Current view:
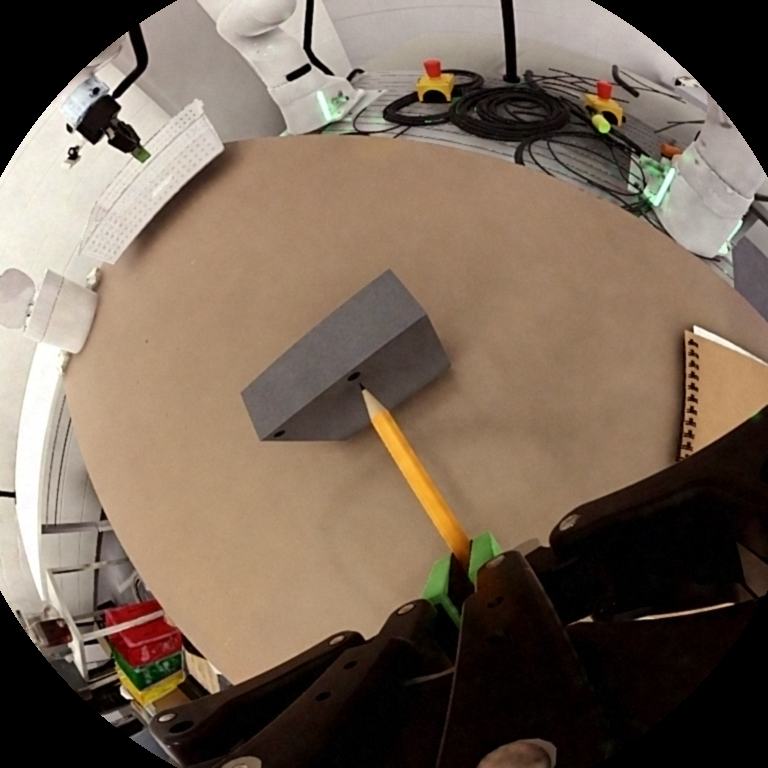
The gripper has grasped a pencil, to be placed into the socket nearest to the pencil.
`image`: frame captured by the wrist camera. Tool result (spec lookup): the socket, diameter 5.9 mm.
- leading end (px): [359, 382]
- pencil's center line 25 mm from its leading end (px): [391, 435]
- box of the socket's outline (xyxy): [347, 371, 360, 381]
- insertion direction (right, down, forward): [-0.52, -0.80, 0.31]
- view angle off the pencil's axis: 69 degrees
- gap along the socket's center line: 0.0019 m
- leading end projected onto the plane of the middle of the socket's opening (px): [356, 378]
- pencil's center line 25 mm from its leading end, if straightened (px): [392, 435]
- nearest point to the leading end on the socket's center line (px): [356, 380]
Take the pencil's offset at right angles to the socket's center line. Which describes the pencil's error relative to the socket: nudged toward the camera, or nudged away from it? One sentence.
It's nudged away from the camera.
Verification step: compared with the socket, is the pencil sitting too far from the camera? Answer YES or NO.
YES
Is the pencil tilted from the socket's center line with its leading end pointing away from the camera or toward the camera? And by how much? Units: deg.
0 degrees
